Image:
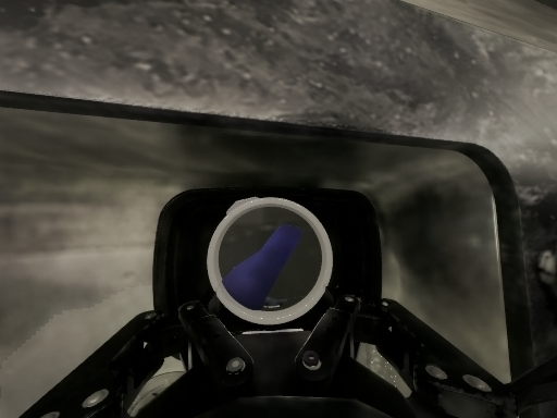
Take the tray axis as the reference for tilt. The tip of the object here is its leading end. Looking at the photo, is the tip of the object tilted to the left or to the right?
To the right.

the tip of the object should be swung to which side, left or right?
left

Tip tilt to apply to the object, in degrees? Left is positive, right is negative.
+11°

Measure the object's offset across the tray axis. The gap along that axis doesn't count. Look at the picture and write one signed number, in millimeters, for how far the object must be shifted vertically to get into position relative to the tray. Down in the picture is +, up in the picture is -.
+13 mm

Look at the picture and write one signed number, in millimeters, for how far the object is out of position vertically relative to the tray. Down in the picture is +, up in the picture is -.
-13 mm

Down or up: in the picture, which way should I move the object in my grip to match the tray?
down

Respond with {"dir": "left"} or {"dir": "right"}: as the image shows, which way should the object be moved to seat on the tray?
{"dir": "right"}

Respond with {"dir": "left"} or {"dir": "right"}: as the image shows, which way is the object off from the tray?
{"dir": "left"}
